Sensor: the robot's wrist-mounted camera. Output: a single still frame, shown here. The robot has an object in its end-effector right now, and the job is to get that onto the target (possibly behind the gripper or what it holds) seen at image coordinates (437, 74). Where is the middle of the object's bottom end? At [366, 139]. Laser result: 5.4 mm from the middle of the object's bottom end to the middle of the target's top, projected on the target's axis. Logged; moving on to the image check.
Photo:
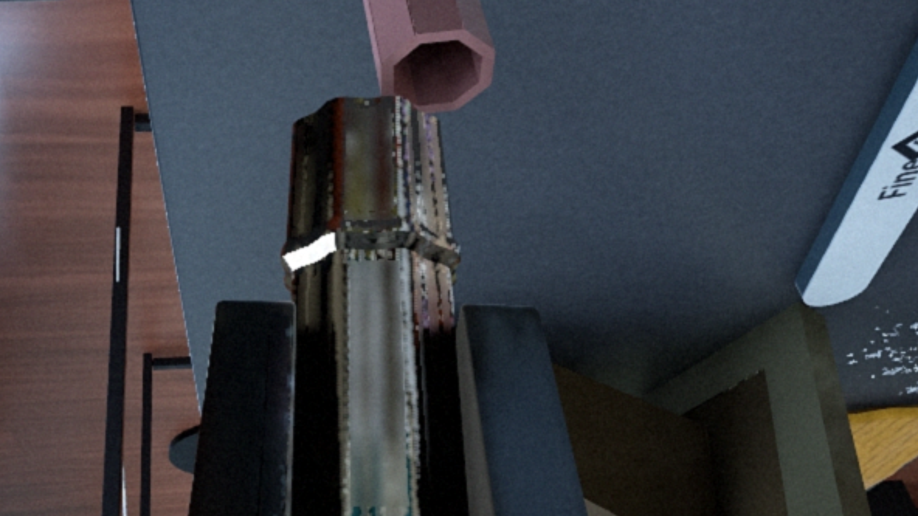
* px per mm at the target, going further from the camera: 6.2
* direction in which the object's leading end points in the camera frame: [-0.01, -0.86, 0.51]
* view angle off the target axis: 46.6°
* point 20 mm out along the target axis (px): [473, 220]
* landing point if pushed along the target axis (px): [360, 103]
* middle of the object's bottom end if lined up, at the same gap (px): [446, 110]

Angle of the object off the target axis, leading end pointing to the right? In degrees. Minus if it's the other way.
+6.7

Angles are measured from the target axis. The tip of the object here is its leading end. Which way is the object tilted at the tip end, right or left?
Right

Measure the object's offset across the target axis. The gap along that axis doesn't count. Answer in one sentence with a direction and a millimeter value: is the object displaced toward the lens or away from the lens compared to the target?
It is displaced 2 mm away from the lens.

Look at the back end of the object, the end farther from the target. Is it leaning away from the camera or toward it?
Away

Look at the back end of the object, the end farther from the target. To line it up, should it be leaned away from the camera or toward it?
Toward it
